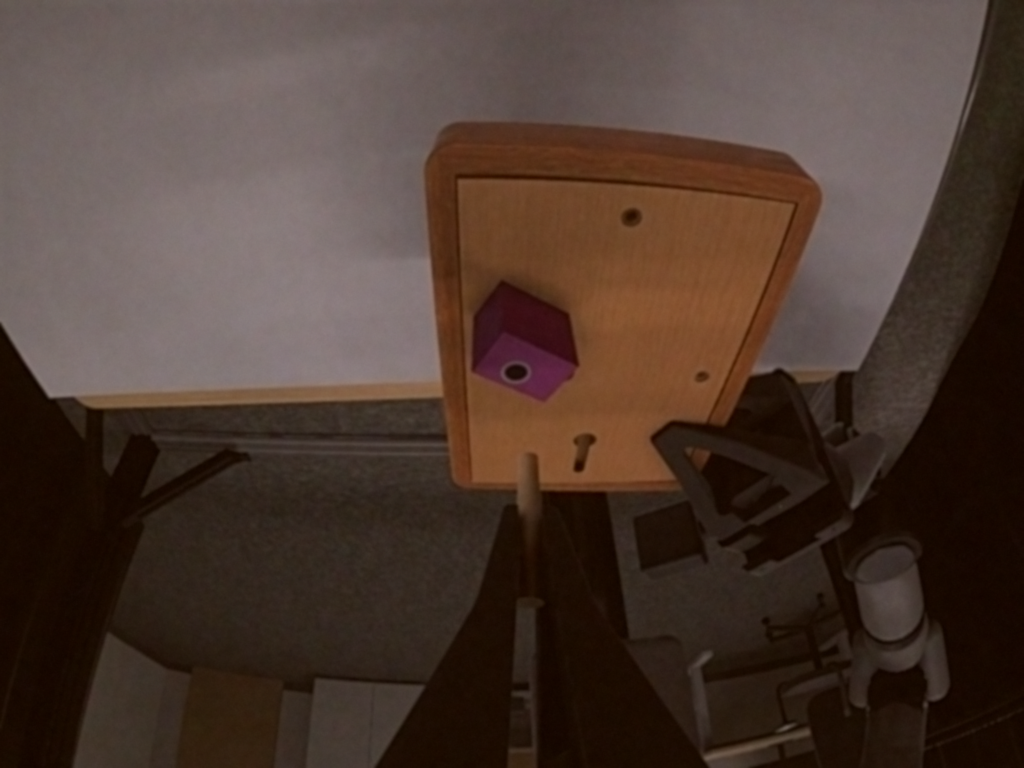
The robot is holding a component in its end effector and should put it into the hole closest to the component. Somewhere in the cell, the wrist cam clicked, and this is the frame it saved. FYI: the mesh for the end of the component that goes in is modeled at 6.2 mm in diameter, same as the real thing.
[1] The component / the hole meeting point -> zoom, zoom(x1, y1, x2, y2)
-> zoom(390, 350, 640, 600)
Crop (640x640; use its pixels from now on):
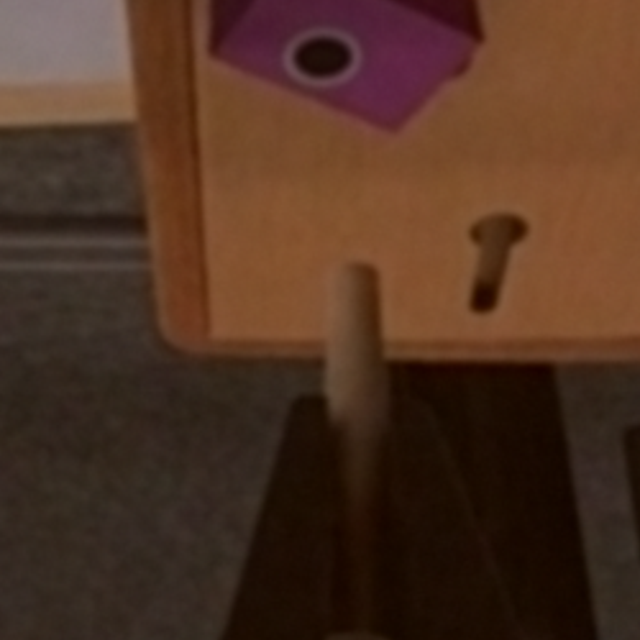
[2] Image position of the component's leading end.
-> (355, 275)
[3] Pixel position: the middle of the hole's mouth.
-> (322, 57)
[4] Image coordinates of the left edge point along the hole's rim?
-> (291, 59)
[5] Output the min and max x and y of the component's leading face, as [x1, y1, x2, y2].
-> [331, 262, 379, 289]
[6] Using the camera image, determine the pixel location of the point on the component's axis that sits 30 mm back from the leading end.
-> (354, 541)
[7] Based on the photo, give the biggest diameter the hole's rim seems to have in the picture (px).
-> 61 px
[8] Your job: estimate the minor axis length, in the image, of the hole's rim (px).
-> 44 px
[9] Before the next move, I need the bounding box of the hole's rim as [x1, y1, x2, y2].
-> [292, 35, 353, 79]
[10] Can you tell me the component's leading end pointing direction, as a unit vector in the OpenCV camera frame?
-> [0.02, -0.74, 0.67]
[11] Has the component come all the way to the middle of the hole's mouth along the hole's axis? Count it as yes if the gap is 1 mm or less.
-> No
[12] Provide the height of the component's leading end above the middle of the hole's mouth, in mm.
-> 26.8 mm
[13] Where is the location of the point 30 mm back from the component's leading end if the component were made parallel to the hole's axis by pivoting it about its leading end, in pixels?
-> (373, 534)
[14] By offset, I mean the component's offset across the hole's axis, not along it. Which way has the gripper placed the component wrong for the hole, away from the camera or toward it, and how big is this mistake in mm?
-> Away from the camera, 6.0 mm.
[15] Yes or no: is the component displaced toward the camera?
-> No
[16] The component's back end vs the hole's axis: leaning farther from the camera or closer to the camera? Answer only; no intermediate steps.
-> Farther
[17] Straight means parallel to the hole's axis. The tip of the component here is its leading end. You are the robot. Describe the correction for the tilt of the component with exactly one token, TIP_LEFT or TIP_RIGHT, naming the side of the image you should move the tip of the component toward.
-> TIP_LEFT
